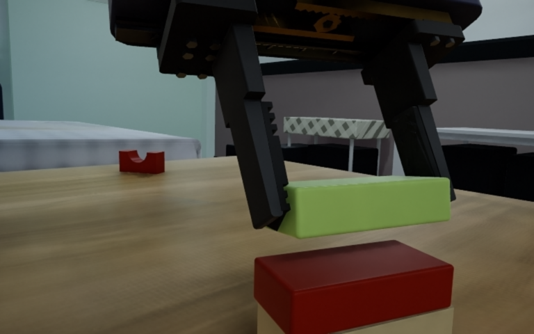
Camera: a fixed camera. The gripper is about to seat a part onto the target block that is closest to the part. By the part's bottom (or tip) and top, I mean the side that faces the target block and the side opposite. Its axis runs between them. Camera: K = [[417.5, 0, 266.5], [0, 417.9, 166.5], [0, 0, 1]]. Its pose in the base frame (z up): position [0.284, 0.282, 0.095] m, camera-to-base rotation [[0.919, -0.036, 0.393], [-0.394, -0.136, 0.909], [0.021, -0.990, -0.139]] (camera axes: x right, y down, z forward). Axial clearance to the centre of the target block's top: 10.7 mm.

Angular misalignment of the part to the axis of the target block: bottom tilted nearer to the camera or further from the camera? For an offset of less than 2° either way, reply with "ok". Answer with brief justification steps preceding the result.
If it were straight, the part would be seen about 75° from end-on
It's seen about 81° from end-on
Its top leans 81 - 75 = 6° further from the camera, so its bottom points nearer to the camera
Final answer: nearer

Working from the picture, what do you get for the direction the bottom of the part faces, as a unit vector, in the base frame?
[0.00, -0.13, -0.99]

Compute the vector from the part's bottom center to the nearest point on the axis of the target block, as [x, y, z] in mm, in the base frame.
[-3.9, -6.1, 0.0]

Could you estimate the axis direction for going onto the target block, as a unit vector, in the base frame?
[0.00, 0.00, -1.00]

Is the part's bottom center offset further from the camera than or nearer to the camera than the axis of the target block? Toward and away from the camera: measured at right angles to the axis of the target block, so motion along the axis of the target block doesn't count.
further

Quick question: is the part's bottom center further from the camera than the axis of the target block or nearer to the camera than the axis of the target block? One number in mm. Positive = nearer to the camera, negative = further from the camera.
-7.3

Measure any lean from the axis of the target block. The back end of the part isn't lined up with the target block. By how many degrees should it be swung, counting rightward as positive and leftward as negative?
+5°

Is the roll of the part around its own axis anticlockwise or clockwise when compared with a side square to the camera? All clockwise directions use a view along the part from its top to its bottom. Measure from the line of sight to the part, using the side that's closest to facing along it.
anticlockwise

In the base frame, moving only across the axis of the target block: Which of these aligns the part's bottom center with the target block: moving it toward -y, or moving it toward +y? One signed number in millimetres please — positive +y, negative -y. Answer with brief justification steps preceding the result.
Move to the right ≈ 0.4 mm, along [0.81, -0.58, 0.00]
Move further from the camera ≈ -7.3 mm, along [0.58, 0.81, 0.00]
y: 0.4 × -0.58 + -7.3 × 0.81 = -6.1 mm
Final answer: -6.1
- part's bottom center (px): (354, 223)
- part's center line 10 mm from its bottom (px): (353, 194)
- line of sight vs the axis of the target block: 70°
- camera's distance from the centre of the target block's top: 14.6 cm
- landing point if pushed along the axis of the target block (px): (352, 253)
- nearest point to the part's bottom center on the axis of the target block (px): (354, 229)
